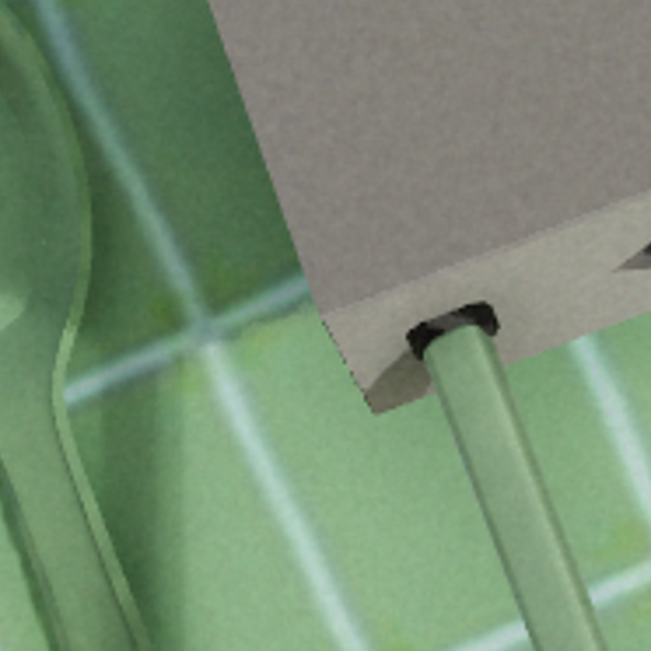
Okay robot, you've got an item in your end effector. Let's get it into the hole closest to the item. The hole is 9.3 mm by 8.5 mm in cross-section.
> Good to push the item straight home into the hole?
Not yet. Swing the item's back end 4° away from the camera, pivoting on its leading end. Roll it 13° clockwise, as seen from its back end. Then slide it straight in.
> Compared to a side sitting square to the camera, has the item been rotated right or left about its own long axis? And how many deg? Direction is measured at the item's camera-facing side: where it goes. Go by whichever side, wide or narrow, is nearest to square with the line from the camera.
left, 14°
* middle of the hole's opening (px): x=453, y=332
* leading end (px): x=455, y=341
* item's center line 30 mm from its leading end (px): x=550, y=592
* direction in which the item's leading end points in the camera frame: [-0.34, -0.88, 0.35]
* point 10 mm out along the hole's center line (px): x=484, y=416
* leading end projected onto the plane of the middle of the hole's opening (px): x=451, y=331
